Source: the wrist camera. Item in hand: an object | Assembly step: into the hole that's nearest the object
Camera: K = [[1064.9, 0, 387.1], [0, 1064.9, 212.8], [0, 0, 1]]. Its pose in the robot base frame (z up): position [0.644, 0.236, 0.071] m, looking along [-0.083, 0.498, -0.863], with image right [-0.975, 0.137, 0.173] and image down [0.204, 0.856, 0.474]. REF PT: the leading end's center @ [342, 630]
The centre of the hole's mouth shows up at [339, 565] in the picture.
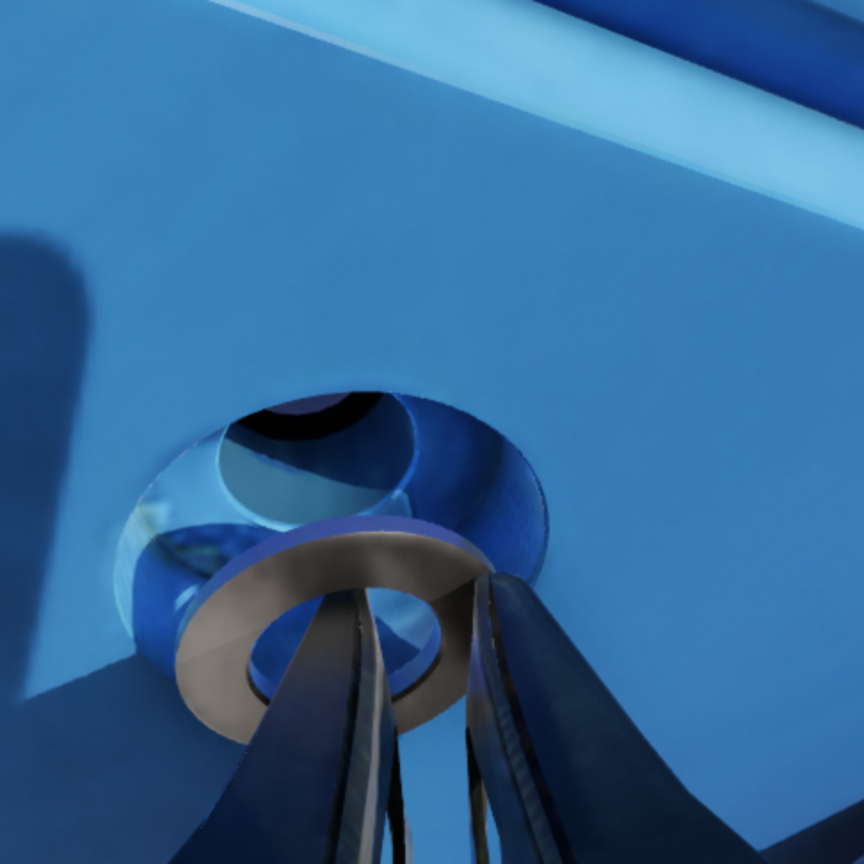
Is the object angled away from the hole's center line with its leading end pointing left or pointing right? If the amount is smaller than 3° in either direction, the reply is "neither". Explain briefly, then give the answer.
Leading end at [342, 630]
10 mm back along its center line: [361, 731]
If it were straight, that would be at [359, 728]
The difference has a component of 1.7 px right
At about 12.13 px/mm, that's 1.7 / 12.13 = 0.1 mm
Its rear end leans asin(0.1 / 10) = 1° that way, so its leading end points left
So: neither
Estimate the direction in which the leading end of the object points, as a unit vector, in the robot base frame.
[0.01, -0.05, -1.00]
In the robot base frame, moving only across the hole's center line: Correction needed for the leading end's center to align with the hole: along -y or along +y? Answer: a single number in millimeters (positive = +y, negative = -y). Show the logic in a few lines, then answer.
Move right ≈ 0.7 mm, along [-1.00, 0.04, 0.00]
Move farther from the camera ≈ -3.7 mm, along [0.04, 1.00, 0.00]
y: 0.7 × 0.04 + -3.7 × 1.0 = -3.7 mm
So: -3.7
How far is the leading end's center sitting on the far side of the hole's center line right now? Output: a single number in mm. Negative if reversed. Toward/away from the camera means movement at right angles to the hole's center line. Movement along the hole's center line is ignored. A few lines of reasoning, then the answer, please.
Leading end at [342, 630], hole at [339, 565]
Gap along the axis ≈ 4.2 mm
Pushed straight in, it lands at [336, 594]
Its miss has a component of 27.6 px farther from the camera
Scale that way ≈ 7.53 px/mm
Offset = 27.6 / 7.53 = 3.7 mm
So: 3.7
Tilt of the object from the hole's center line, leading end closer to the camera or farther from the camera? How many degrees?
closer, 3°
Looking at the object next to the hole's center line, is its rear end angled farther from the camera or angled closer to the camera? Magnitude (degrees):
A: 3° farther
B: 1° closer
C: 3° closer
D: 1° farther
A
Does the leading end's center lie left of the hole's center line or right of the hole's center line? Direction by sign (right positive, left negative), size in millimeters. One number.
-0.7
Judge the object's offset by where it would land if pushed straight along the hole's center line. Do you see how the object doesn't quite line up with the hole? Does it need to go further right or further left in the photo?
It needs to go further right.
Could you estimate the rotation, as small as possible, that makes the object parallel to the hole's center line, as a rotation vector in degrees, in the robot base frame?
[3, 1, 0]
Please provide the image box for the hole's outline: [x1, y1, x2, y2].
[116, 390, 547, 710]
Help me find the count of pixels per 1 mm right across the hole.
10.8
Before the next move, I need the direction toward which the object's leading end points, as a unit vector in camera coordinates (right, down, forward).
[-0.19, -0.52, 0.83]
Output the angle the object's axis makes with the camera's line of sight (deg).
54°
